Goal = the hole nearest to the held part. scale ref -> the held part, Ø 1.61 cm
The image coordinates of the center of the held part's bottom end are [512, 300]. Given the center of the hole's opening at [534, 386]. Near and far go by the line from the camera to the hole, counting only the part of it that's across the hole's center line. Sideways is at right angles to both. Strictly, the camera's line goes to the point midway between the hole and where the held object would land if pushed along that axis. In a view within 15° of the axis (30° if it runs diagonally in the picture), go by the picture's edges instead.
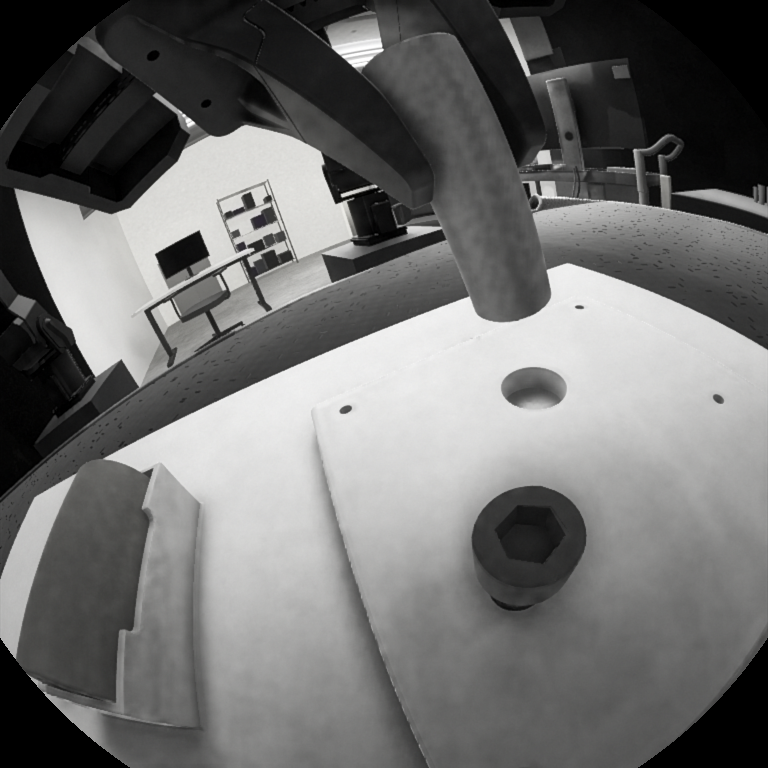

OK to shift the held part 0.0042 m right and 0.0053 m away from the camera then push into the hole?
No. Tilt the held part's upper end 9° right and 8° away from the camera, pivoting on its leading end. Then make that move, and slide it straight in.
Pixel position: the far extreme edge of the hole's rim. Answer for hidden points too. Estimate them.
[533, 366]
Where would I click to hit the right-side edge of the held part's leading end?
[551, 293]
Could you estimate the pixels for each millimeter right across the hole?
3.8
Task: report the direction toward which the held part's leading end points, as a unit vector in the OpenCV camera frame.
[0.45, 0.69, 0.57]
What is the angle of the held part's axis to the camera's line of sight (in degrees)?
60
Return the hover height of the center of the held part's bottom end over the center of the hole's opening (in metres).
0.0258
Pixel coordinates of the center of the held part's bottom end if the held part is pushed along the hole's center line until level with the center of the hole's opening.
[517, 399]
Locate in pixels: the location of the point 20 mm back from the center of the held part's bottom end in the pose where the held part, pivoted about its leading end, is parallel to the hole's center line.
[498, 199]
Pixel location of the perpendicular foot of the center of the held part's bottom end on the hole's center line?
[531, 289]
